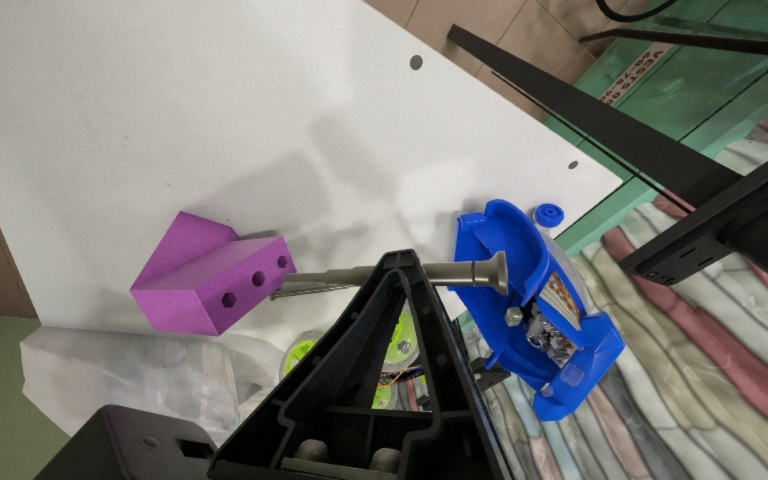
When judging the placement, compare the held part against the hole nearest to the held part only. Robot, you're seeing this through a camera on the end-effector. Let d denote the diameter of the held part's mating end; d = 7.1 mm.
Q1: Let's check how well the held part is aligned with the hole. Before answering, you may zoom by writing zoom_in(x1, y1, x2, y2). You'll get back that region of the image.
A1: zoom_in(210, 230, 340, 360)
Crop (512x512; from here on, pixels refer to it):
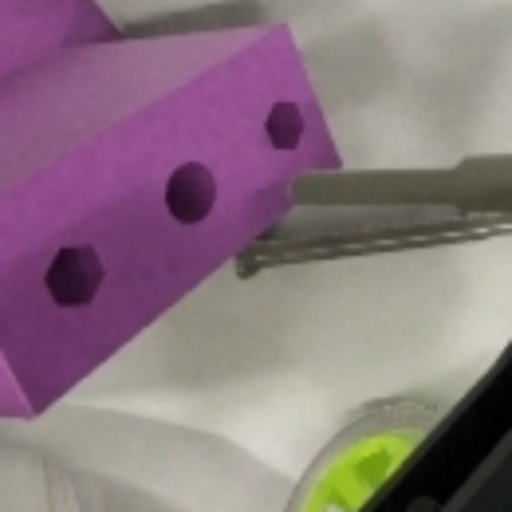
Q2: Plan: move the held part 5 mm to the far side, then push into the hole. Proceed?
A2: Yes. It's already straight, so go ahead.
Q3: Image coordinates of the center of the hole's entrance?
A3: (191, 192)
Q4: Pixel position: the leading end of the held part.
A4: (286, 189)
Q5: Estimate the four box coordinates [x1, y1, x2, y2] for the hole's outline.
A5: [165, 162, 216, 223]
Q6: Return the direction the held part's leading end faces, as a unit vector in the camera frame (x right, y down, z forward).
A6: [-0.90, 0.08, 0.43]
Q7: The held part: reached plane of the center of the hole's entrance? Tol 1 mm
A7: no
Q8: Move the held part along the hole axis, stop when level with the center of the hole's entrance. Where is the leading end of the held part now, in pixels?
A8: (162, 193)
